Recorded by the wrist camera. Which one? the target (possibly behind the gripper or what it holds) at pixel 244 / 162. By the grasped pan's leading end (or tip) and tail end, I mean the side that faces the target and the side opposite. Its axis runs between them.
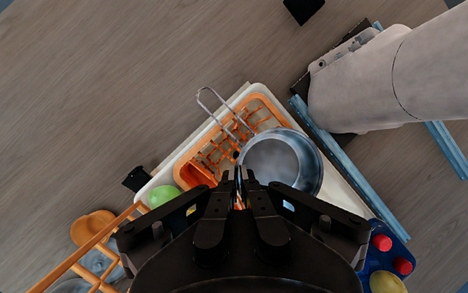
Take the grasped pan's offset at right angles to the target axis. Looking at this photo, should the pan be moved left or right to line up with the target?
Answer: It should be moved left.
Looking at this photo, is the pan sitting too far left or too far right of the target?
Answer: It's sitting too far right.
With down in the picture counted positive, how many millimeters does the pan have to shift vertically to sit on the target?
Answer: -6 mm
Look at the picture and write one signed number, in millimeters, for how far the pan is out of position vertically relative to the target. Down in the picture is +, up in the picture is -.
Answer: +6 mm
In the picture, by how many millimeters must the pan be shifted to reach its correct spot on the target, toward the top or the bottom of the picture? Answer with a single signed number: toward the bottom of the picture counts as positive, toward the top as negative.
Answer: -6 mm
